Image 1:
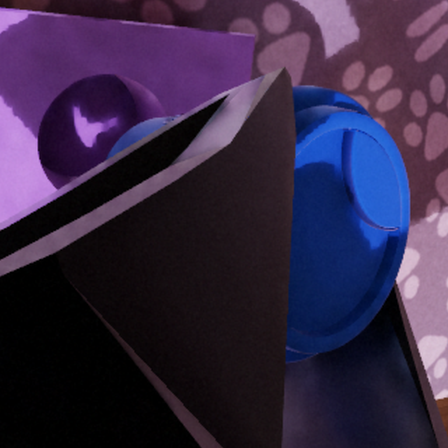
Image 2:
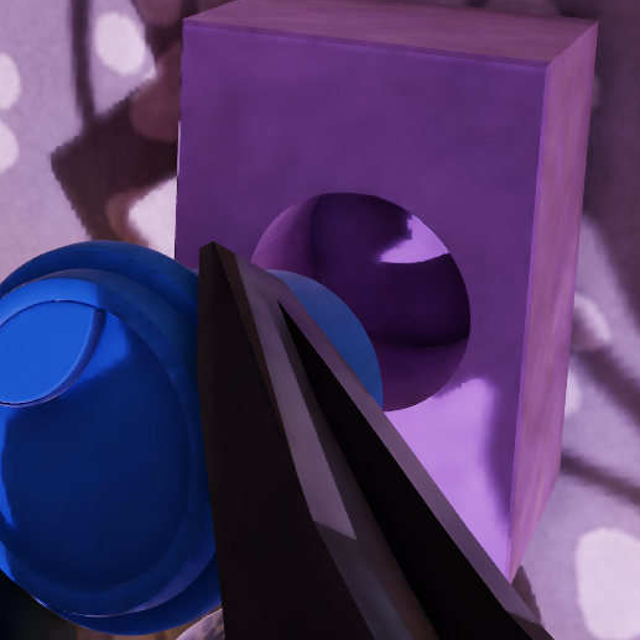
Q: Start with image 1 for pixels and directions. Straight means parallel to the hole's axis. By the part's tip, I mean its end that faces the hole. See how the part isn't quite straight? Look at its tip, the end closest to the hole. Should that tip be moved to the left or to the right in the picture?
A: Right

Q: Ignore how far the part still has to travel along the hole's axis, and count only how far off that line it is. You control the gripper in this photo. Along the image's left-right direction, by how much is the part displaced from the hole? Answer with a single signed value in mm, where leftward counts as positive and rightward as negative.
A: -1 mm

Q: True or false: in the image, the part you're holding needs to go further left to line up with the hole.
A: True

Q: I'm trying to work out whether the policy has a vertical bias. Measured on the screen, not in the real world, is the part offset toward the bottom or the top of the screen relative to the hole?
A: Bottom

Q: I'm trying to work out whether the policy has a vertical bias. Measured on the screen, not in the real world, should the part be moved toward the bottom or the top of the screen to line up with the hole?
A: Top

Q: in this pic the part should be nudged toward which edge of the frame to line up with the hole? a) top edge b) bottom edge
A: a

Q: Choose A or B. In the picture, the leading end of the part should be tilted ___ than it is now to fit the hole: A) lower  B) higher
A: B

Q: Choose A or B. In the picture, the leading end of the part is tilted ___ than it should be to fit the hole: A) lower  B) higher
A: A

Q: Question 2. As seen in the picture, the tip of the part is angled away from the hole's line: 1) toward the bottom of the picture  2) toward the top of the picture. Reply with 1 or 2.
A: 1
